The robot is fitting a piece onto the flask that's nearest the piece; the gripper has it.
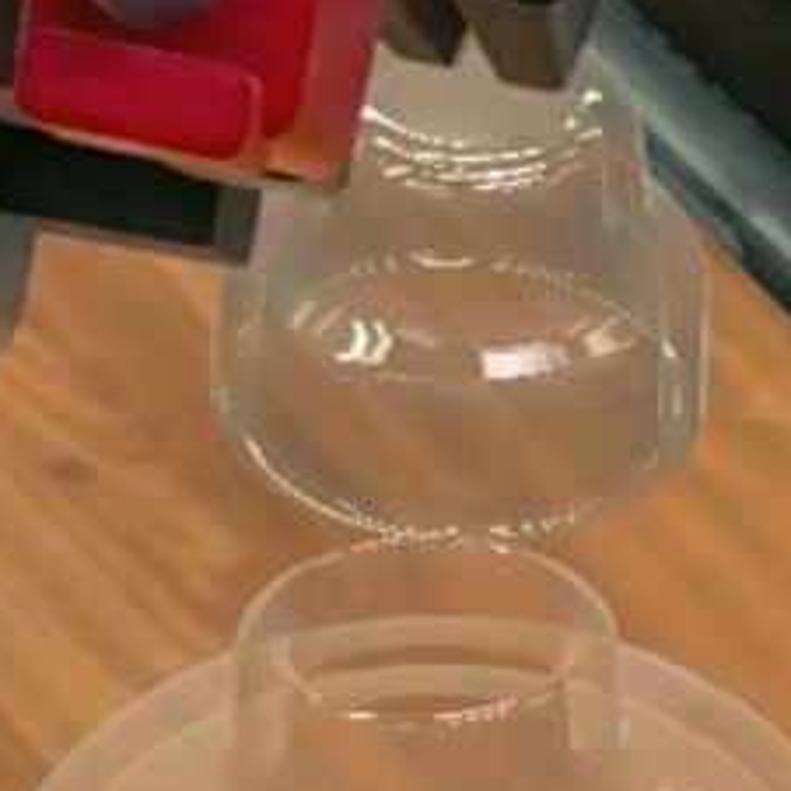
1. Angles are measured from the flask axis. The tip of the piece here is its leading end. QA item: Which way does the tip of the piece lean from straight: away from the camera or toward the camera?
The tip leans 6° away from the camera.

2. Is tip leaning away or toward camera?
away

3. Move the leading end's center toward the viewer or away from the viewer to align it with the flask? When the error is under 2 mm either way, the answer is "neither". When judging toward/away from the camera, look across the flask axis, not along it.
neither

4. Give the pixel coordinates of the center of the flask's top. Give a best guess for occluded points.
(426, 625)

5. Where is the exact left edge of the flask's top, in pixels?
(241, 628)

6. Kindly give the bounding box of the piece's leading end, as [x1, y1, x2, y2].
[210, 253, 703, 554]

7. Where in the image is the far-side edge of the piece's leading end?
(456, 253)

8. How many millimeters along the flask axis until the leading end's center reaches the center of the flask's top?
20.9 mm

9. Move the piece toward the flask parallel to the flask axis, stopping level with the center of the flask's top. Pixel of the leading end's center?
(461, 620)
